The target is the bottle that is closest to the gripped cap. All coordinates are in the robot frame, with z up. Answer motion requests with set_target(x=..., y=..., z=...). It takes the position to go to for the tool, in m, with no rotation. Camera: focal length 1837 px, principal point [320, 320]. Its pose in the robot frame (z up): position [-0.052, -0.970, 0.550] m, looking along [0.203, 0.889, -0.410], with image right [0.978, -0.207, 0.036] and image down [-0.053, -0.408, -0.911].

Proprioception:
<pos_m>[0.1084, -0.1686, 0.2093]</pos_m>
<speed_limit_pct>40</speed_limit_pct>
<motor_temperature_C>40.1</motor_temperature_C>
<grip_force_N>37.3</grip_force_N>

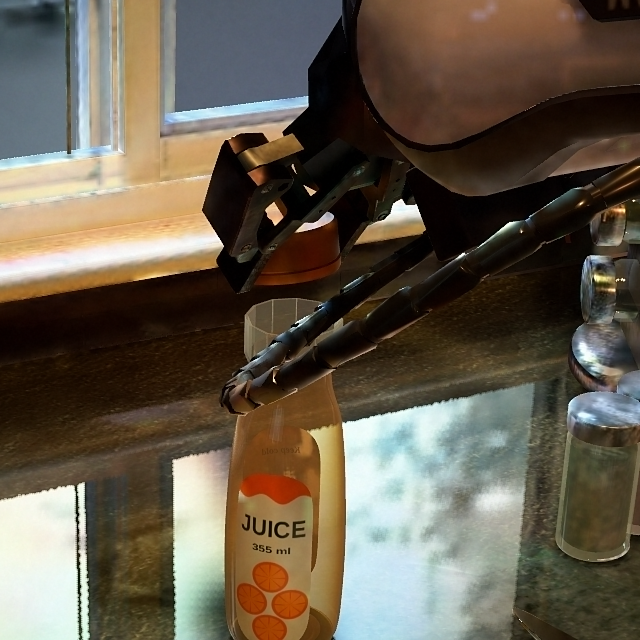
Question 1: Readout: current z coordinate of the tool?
0.2093
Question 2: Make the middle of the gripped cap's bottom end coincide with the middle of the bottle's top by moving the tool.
set_target(x=0.1144, y=-0.1627, z=0.1814)
